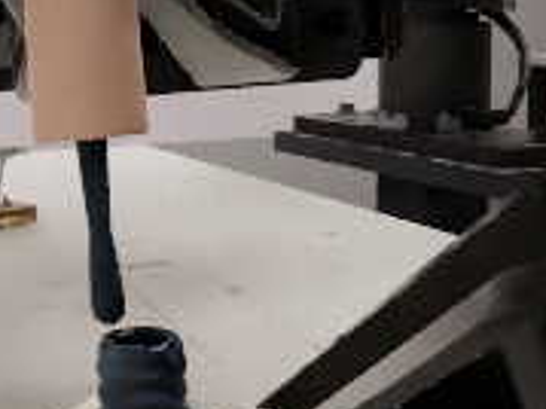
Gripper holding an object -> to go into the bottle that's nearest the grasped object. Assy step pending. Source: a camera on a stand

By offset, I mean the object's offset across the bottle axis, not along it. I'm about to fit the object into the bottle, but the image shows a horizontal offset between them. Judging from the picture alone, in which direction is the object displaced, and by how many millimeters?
Left, 3.9 mm.
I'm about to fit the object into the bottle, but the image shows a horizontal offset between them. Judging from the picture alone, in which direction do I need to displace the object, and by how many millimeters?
Right, 3.9 mm.
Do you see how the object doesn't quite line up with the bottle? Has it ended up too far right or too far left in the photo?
It's ended up too far left.
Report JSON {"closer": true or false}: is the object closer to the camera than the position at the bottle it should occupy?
{"closer": false}
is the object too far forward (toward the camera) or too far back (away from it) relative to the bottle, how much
too far back, 2.3 mm
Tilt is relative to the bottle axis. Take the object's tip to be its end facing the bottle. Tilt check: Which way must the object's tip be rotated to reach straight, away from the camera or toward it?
The tip must be rotated 5° away from the camera.
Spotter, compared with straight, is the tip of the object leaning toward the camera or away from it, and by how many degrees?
Toward the camera, 5°
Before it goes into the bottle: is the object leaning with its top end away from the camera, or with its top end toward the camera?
away
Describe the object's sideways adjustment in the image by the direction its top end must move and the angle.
Right, 4°
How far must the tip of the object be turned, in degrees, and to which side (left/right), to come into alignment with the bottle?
4 degrees, left
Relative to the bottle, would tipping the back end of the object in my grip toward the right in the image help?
Yes
